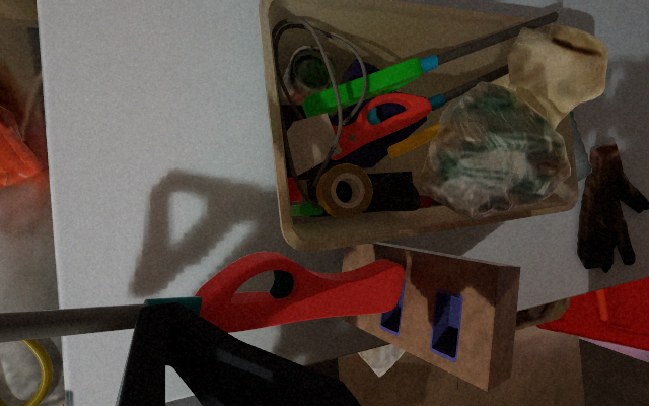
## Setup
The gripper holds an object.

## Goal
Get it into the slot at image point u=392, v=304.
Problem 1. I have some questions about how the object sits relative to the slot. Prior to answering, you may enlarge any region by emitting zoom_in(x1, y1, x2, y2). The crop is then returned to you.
zoom_in(240, 150, 460, 370)
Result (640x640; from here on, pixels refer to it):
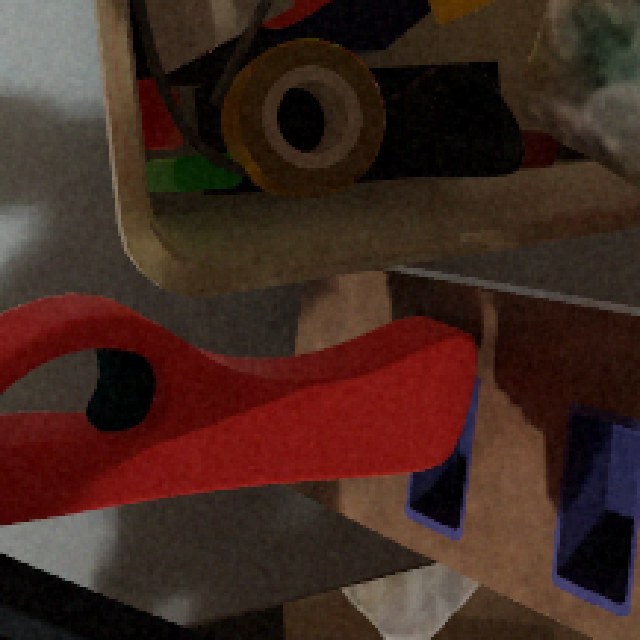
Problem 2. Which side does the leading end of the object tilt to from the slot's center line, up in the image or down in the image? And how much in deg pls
0.7 deg up
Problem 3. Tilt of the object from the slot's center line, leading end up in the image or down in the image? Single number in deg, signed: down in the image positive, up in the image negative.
-0.7
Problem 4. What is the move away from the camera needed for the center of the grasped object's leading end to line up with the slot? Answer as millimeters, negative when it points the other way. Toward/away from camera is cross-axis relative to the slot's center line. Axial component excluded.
+5.4
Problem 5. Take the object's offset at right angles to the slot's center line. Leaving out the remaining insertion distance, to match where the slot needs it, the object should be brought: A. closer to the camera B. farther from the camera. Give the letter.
B
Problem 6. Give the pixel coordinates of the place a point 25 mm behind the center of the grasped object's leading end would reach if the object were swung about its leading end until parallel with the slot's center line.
(387, 391)
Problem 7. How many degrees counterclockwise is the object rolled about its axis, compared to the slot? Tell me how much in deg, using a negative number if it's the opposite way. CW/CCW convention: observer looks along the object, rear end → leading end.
-7.5
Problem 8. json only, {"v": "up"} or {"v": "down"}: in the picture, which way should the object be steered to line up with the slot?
{"v": "down"}
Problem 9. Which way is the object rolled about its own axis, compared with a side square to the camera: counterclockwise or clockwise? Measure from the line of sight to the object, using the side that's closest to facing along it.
Clockwise
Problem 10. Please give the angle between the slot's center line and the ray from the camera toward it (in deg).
37.5
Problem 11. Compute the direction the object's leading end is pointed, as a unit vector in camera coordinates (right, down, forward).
[0.76, 0.14, 0.64]
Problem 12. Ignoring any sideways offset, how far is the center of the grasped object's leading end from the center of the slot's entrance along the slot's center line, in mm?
0.2 mm
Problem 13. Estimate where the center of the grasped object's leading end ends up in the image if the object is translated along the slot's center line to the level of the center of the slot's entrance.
(450, 388)
